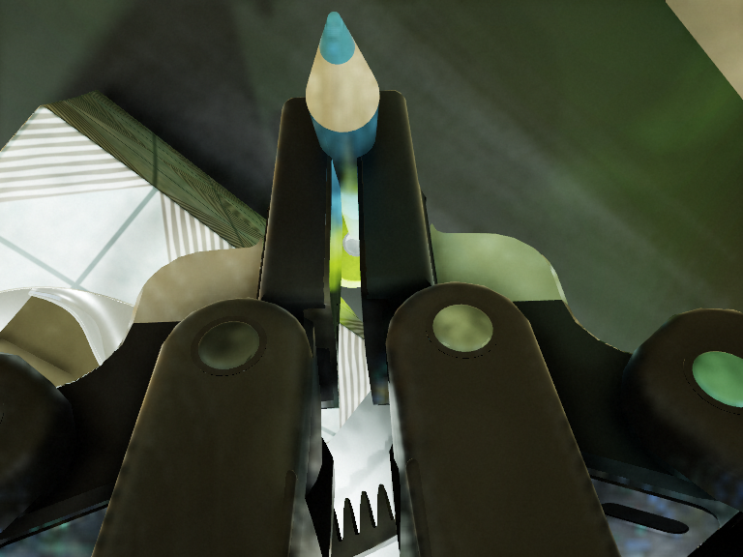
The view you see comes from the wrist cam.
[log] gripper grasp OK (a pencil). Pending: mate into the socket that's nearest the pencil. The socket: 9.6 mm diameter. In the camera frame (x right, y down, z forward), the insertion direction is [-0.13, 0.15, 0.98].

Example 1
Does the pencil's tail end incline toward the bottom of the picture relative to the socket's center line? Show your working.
Leading end at (357, 231)
50 mm back along its center line: (356, 217)
If it were straight, that would be at (376, 190)
The difference has a component of 27.1 px toward the bottom of the picture
At about 3.37 px/mm, that's 27.1 / 3.37 = 8.0 mm
Its tail end leans asin(8.0 / 50) = 9° that way, so its leading end points toward the top of the picture
Final answer: yes

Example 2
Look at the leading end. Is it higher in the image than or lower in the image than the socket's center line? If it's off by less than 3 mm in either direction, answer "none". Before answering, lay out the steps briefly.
Leading end at (357, 231), socket at (356, 243)
Gap along the axis ≈ 28.1 mm
Pushed straight in, it lands at (350, 247)
Its miss has a component of 4.0 px toward the bottom of the picture
Scale that way ≈ 2.3 px/mm
Offset = 4.0 / 2.3 = 1.7 mm
Final answer: none

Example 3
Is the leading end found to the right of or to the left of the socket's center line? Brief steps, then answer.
Leading end at (357, 231), socket at (356, 243)
Gap along the axis ≈ 28.1 mm
Pushed straight in, it lands at (350, 247)
Its miss has a component of 5.5 px to the left
Scale that way ≈ 2.34 px/mm
Offset = 5.5 / 2.34 = 2.4 mm
Final answer: left

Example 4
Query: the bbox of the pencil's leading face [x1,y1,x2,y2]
[348, 222, 366, 240]

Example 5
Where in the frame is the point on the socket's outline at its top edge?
(356, 232)

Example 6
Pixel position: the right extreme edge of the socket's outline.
(367, 243)

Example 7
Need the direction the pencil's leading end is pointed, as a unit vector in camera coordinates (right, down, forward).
[-0.02, -0.01, 1.00]
